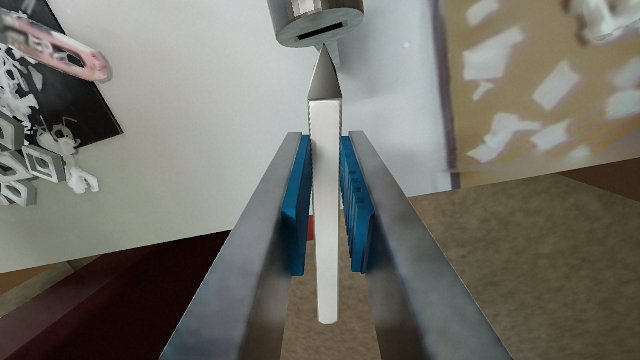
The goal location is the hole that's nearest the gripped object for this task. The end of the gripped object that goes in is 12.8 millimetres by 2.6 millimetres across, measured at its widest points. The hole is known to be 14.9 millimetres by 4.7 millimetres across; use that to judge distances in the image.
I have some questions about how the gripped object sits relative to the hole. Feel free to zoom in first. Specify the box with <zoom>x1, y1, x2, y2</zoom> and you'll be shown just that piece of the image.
<zoom>250, 0, 450, 200</zoom>
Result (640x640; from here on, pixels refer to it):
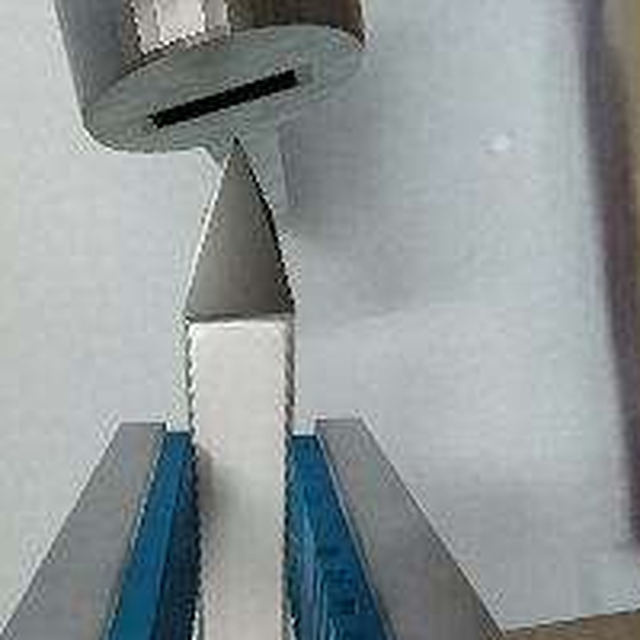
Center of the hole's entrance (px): [222, 100]
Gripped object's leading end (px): [236, 134]
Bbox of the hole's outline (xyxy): [147, 68, 296, 129]
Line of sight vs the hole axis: 73.2°
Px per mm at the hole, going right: 10.0
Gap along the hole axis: 3.2 mm
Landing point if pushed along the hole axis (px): [230, 98]
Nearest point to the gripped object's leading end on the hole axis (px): [229, 136]
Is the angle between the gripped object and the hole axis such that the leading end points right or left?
Right
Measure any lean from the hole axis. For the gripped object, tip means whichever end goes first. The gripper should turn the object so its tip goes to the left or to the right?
So the tip goes to the left.
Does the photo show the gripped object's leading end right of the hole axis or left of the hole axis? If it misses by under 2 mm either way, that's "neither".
neither
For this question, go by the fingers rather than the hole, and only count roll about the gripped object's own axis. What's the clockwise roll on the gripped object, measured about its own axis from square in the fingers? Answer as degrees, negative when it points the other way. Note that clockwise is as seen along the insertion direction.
0.5
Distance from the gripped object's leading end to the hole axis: 0.8 mm
